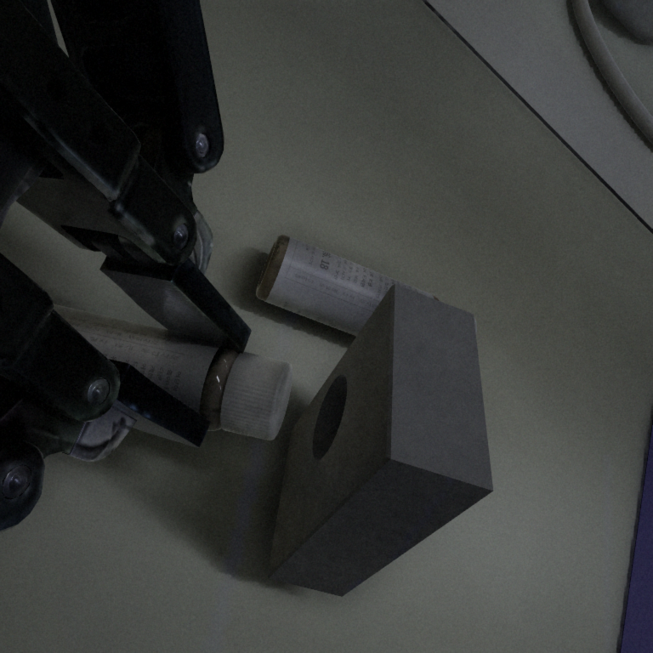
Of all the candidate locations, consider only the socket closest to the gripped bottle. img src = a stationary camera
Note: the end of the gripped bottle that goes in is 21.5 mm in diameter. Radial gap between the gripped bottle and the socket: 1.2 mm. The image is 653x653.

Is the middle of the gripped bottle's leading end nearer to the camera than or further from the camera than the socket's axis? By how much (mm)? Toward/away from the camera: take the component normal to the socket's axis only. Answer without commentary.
0 mm

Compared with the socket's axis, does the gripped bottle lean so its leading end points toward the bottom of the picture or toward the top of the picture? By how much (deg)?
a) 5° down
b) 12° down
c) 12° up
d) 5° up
d

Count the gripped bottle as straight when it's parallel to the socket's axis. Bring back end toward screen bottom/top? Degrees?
Toward screen top, 5°

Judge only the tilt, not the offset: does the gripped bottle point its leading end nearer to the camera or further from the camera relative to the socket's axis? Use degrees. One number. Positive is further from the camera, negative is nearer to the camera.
-19

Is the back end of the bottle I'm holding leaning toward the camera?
No.

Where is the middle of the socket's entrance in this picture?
[329, 416]

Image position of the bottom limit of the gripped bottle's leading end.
[273, 441]

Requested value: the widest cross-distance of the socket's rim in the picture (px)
89

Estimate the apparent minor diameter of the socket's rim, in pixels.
23

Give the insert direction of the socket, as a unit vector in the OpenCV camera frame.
[0.92, 0.33, 0.21]

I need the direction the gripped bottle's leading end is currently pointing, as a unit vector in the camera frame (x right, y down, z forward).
[0.97, 0.21, -0.11]

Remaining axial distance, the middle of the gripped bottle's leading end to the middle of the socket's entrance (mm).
13 mm

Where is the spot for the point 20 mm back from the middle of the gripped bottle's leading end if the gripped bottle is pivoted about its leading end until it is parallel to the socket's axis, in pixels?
[210, 378]

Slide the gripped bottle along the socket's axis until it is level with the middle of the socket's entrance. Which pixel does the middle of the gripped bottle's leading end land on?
[329, 416]
